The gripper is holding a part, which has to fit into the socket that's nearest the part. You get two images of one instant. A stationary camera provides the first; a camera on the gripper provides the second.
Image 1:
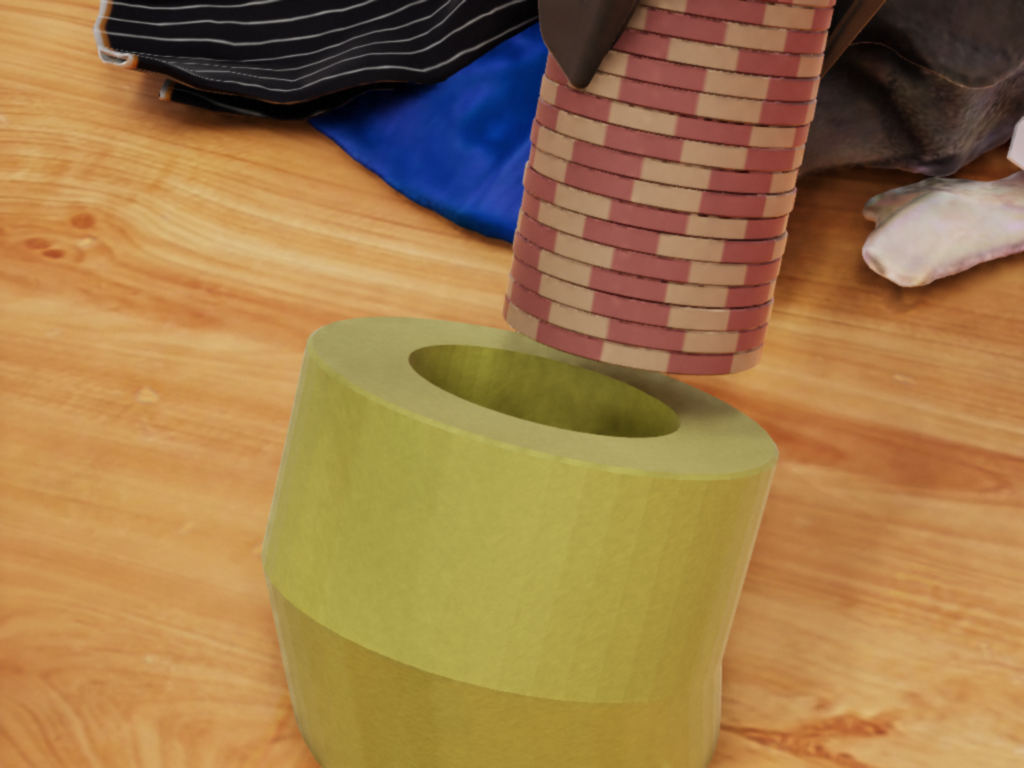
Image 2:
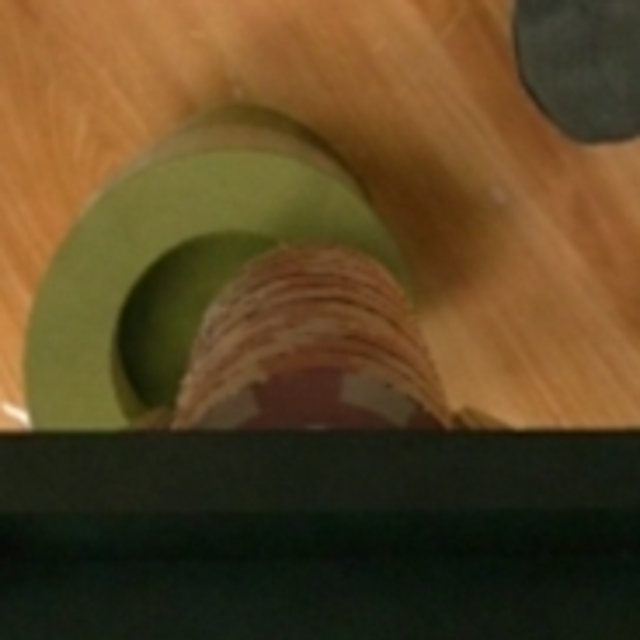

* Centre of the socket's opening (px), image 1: (544, 389)
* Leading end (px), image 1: (631, 335)
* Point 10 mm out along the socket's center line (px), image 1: (560, 324)
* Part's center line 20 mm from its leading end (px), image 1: (655, 205)
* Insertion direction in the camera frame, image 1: [-0.23, 0.94, 0.23]
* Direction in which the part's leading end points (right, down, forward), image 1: [-0.16, 0.95, 0.27]
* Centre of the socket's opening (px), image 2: (226, 348)
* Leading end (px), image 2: (309, 358)
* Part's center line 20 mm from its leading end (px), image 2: (310, 401)
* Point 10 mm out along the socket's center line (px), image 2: (227, 367)
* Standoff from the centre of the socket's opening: 9 mm
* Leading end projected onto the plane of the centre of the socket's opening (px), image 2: (305, 342)
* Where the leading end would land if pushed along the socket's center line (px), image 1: (616, 392)
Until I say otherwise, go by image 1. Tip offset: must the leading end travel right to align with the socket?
No
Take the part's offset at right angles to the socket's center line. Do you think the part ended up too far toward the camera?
No
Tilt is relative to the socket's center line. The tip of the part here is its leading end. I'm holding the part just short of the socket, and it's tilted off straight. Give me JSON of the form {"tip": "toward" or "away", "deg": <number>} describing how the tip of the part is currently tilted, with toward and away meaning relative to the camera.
{"tip": "away", "deg": 2}
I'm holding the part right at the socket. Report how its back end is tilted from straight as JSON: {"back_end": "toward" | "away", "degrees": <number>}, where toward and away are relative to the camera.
{"back_end": "toward", "degrees": 2}
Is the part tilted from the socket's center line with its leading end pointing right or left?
Right
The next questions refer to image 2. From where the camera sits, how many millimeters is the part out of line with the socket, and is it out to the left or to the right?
14 mm, to the right
